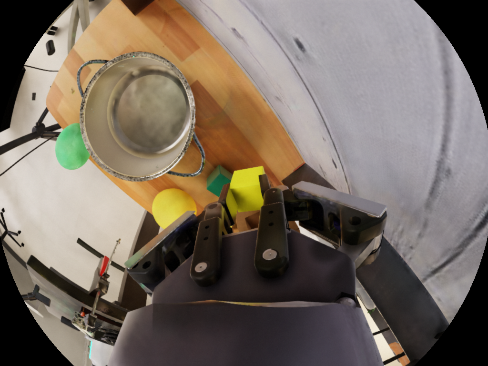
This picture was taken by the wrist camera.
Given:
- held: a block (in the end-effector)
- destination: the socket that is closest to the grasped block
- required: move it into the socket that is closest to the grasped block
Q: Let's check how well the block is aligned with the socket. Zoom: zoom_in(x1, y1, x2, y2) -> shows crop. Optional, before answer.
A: zoom_in(200, 150, 320, 270)
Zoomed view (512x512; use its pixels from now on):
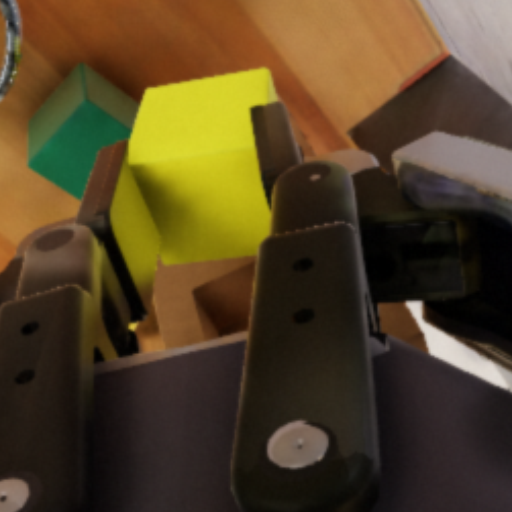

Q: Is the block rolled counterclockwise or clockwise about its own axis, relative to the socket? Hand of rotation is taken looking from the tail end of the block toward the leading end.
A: Clockwise

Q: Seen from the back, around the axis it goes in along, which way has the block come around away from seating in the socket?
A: Clockwise

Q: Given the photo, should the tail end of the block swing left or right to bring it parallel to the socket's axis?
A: Left

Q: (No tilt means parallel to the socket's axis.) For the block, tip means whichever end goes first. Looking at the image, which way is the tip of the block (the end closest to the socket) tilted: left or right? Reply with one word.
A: left

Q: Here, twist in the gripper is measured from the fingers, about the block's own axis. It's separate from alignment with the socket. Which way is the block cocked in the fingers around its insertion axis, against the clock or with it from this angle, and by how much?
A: With the clock, 10°

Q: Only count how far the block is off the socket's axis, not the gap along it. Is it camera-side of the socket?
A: No.

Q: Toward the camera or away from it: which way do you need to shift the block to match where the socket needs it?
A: Toward

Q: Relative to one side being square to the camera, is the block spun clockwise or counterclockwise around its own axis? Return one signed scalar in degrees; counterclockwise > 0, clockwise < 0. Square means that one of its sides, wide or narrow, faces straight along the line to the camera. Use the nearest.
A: -16

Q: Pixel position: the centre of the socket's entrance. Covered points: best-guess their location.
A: (272, 307)

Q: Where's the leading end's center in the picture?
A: (231, 215)

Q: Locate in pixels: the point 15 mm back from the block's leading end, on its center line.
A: (215, 165)

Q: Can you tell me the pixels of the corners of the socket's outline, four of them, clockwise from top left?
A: (191, 289), (318, 231), (368, 327), (219, 393)

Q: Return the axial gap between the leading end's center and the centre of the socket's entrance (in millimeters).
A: 18.5

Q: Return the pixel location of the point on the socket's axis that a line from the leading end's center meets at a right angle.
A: (245, 255)

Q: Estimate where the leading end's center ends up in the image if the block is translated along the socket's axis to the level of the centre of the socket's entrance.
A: (259, 267)
